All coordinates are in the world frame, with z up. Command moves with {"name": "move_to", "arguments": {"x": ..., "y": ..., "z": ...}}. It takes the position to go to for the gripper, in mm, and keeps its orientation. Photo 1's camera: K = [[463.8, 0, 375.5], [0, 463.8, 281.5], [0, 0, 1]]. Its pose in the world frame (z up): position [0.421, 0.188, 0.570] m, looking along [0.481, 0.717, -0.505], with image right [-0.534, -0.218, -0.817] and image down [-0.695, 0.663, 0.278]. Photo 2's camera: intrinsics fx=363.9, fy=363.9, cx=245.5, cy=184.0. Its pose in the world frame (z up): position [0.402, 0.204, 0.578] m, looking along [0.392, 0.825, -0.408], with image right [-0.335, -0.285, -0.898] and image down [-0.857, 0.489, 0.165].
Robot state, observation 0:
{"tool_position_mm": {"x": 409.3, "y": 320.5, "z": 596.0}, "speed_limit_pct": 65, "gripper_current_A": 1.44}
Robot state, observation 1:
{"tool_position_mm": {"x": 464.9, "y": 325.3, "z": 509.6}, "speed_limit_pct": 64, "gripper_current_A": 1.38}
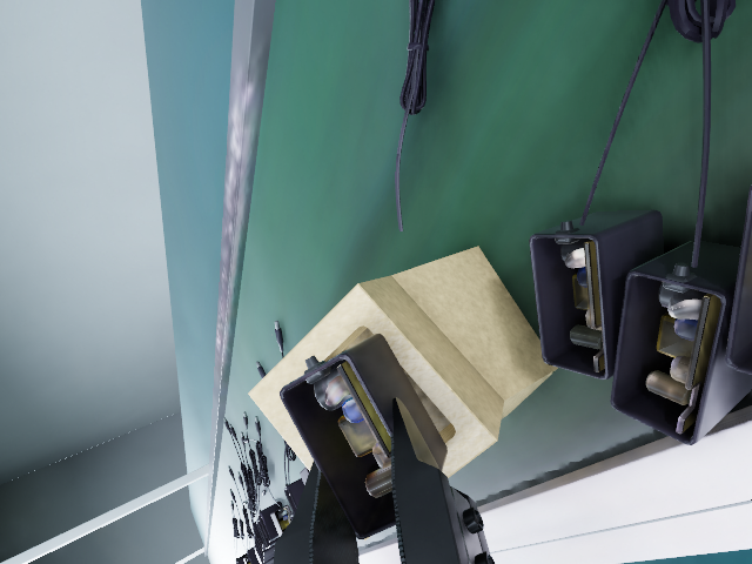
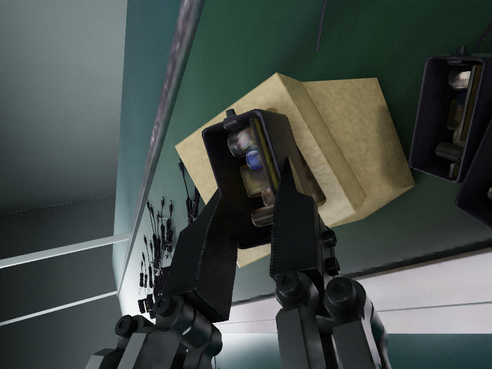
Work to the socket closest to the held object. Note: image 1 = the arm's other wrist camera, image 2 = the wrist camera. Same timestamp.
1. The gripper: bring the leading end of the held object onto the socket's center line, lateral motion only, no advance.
{"name": "move_to", "arguments": {"x": 467.0, "y": 324.6, "z": 510.1}}

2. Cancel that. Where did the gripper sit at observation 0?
{"x": 409.3, "y": 320.5, "z": 596.0}
